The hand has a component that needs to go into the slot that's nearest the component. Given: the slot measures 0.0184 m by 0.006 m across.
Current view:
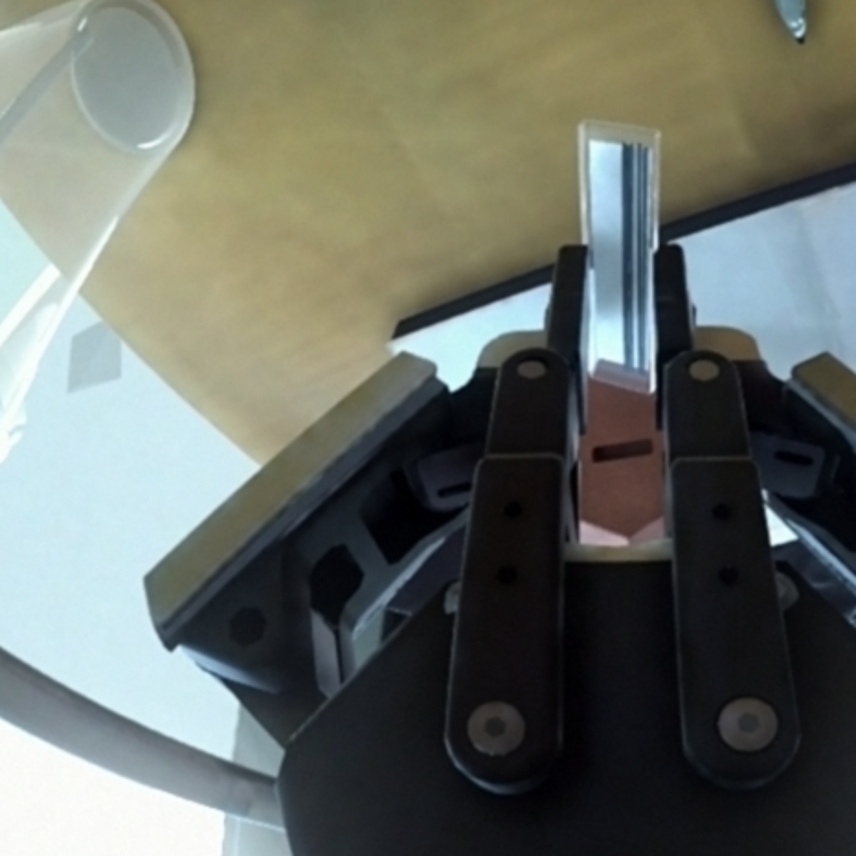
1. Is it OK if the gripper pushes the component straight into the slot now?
No. Tilt the component's tail end 12 deg to the left, pivoting on its leading end. Roll it 24 deg anticlockwise, as seen from its tail end. Shift the component 6.4 mm to the left and 6.0 mm away from the viewer. Then slide it straight in.

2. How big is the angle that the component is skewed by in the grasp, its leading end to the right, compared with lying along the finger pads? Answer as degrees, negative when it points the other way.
0

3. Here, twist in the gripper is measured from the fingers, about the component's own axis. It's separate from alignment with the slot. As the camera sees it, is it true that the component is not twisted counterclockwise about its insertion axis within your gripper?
Yes
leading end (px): (622, 382)
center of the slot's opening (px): (622, 450)
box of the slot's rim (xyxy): [592, 437, 653, 463]
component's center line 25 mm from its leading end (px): (620, 301)
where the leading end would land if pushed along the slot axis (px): (648, 458)
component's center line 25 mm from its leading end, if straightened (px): (598, 308)
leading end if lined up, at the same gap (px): (593, 375)
